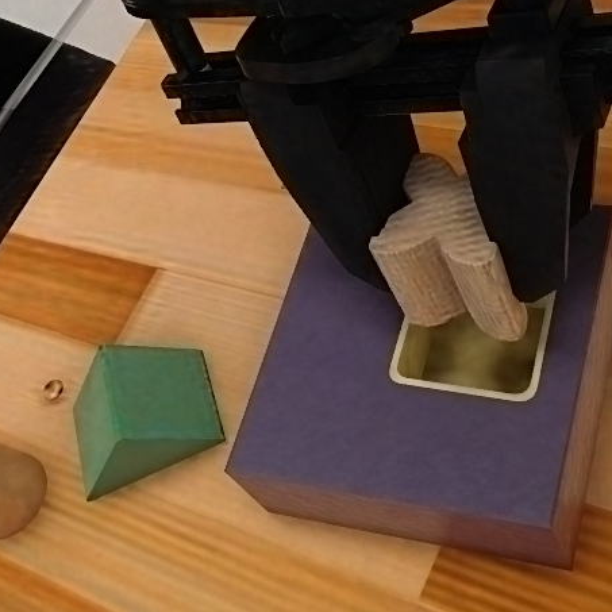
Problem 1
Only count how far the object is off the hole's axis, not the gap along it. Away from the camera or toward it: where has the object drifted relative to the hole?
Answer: Away from it

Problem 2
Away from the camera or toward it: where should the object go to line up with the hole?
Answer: Toward it

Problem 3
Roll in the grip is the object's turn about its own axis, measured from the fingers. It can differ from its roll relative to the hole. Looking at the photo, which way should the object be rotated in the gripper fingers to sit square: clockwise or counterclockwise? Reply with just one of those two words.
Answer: counterclockwise

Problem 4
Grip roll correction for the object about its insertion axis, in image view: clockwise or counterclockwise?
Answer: counterclockwise

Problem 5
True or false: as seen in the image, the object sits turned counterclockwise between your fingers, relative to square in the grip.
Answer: False

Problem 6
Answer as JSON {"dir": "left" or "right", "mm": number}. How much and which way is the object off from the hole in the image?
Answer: {"dir": "right", "mm": 4.7}

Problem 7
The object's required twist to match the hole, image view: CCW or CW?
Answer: CCW

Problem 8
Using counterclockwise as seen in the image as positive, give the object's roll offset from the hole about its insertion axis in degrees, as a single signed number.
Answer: -5

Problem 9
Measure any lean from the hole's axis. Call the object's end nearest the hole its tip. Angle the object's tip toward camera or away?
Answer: away

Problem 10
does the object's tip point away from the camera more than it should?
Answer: no
